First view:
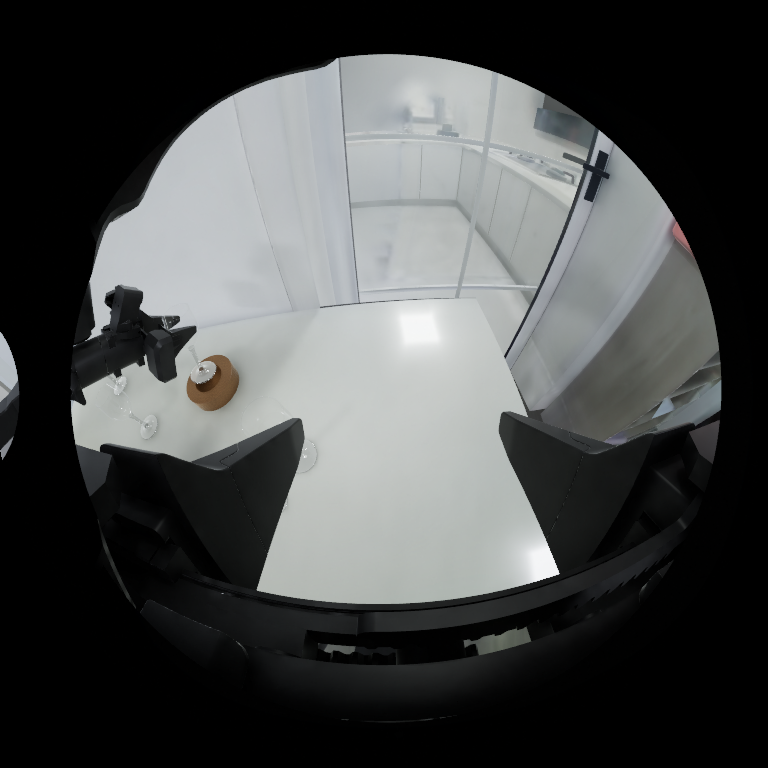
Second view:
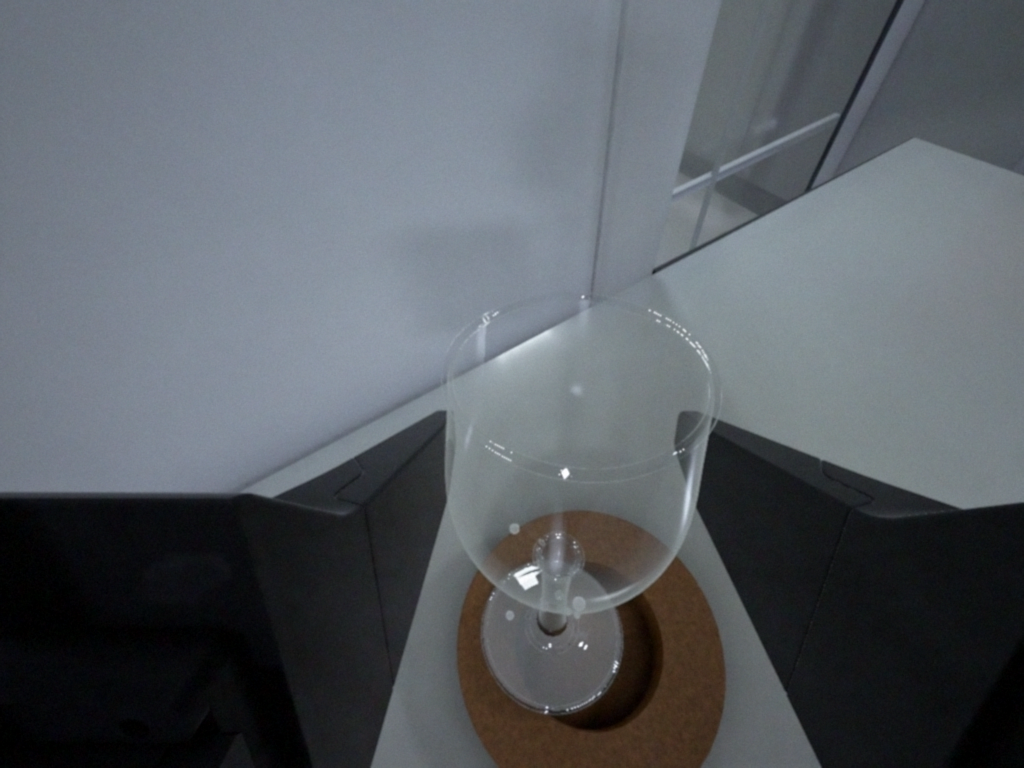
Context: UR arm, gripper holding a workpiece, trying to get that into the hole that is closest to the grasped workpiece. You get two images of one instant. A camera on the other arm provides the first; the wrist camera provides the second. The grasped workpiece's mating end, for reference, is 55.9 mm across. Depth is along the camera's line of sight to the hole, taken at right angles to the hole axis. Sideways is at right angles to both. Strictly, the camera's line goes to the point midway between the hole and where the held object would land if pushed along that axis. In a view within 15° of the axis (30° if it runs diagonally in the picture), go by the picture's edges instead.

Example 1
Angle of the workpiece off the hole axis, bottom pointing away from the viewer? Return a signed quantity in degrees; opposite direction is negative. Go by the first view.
0
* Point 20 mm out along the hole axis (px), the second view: [591, 631]
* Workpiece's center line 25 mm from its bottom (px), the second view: [553, 605]
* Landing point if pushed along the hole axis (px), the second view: [550, 631]
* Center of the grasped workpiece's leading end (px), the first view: [203, 372]
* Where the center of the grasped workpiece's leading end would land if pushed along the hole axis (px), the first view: [204, 374]
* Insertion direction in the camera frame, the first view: [0.01, 0.51, 0.86]
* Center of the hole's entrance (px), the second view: [586, 638]
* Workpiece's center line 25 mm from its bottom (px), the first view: [198, 363]
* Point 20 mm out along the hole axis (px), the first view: [202, 372]
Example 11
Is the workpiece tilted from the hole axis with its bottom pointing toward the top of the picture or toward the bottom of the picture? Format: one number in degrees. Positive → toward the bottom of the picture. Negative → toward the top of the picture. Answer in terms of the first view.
11
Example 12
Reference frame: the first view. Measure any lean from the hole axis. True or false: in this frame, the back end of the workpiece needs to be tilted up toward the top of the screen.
False
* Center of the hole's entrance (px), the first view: [208, 377]
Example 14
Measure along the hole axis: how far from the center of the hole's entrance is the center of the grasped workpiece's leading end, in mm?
Hard to tell from this far: about 0 to 31 mm. A closer look would settle it.
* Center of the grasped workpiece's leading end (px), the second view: [551, 629]
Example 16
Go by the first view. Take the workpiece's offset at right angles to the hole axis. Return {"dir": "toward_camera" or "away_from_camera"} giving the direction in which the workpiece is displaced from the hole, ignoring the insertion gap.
{"dir": "away_from_camera"}
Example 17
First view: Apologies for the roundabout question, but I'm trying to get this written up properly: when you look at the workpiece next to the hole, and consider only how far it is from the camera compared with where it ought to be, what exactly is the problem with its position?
It's too far from the camera
